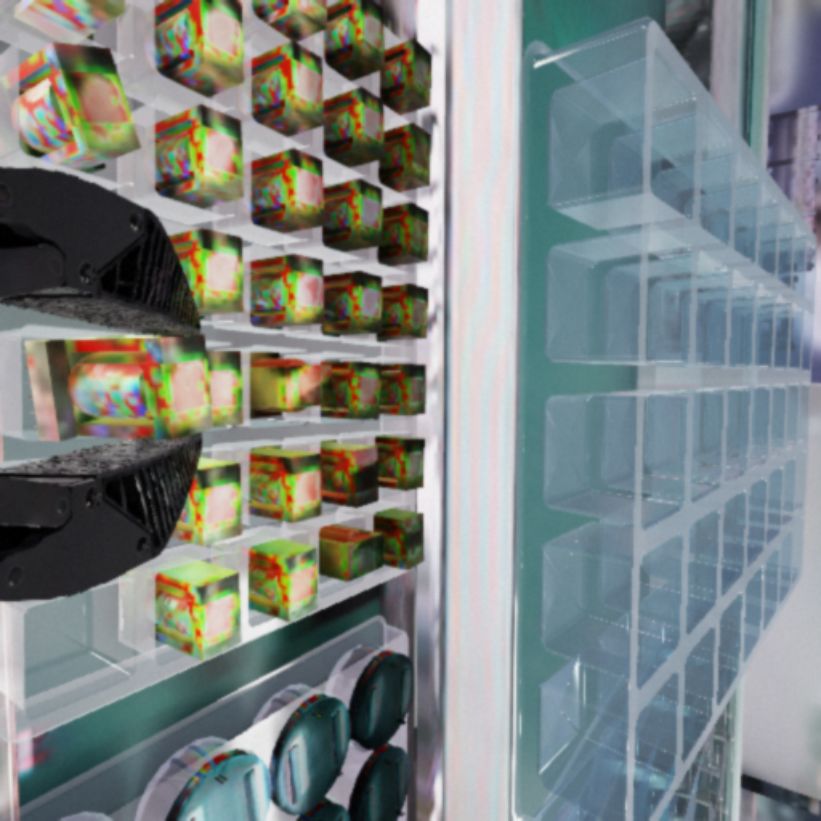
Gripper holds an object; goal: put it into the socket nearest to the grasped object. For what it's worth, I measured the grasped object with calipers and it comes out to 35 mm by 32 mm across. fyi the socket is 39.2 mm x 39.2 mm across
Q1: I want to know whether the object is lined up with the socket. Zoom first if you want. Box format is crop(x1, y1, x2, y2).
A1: crop(0, 210, 330, 540)
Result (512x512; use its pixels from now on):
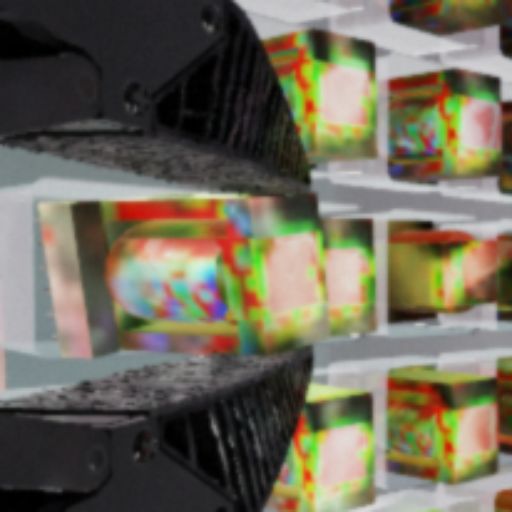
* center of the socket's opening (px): (128,270)
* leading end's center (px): (107,269)
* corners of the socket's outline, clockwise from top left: (31,176), (210,192), (210,350), (33,361)
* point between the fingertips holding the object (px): (293,270)
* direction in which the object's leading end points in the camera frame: [-0.94, -0.03, 0.34]
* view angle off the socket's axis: 26°
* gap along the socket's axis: 5.6 mm
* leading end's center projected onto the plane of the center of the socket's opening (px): (95,269)
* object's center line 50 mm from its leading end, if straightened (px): (231,272)
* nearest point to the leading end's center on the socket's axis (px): (140,270)
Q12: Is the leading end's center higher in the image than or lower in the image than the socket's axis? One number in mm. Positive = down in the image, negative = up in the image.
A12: -0.2
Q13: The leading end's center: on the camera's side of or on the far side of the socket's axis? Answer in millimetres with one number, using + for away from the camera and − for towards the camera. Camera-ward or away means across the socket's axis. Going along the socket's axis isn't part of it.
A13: -7.4
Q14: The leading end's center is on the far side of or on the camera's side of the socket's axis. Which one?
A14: camera's side
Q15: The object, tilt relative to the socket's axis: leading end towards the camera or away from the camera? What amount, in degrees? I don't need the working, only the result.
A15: towards, 15°
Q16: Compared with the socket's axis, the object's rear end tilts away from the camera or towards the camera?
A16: away
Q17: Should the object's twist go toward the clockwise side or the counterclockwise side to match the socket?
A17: clockwise
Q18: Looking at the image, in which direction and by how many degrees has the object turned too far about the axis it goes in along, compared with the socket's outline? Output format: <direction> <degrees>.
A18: counterclockwise 9
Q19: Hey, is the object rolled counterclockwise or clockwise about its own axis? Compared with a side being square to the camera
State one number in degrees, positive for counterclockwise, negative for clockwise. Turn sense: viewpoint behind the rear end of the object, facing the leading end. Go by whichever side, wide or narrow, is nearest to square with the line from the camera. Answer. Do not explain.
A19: 9
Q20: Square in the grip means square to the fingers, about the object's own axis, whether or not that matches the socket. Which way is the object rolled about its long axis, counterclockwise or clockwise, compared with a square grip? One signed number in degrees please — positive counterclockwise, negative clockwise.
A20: 8
